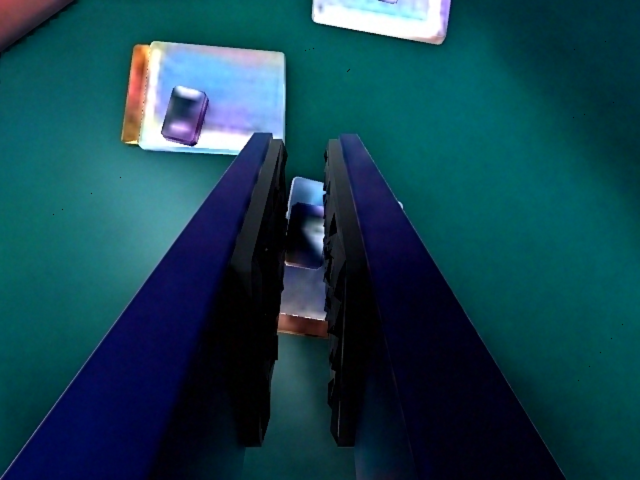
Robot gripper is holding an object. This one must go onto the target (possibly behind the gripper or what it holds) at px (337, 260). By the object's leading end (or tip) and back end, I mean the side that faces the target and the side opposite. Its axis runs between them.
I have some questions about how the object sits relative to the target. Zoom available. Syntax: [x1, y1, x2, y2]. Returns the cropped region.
[130, 70, 440, 380]
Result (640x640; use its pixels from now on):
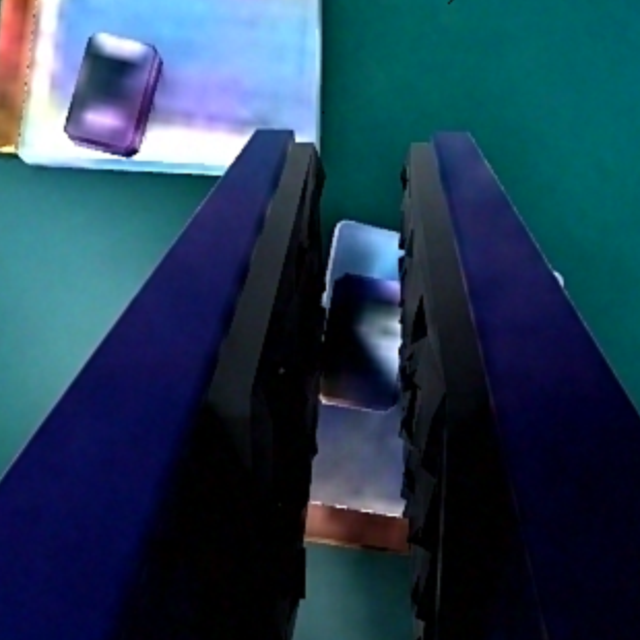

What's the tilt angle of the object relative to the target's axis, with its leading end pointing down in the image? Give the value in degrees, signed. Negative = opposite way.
+2

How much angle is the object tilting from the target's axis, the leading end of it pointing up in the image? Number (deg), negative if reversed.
-2

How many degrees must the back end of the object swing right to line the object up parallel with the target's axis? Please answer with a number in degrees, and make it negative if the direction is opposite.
+2

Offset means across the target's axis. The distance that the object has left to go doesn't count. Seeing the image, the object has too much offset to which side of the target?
The left

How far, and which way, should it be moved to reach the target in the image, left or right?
8.2 mm right

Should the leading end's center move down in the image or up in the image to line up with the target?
Down

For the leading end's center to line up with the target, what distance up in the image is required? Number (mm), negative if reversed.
-4.3
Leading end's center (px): [365, 345]
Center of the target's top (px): [429, 393]
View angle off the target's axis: 7°
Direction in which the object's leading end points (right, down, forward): [-0.02, 0.14, 0.99]
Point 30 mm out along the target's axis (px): [465, 372]
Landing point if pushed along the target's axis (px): [361, 357]
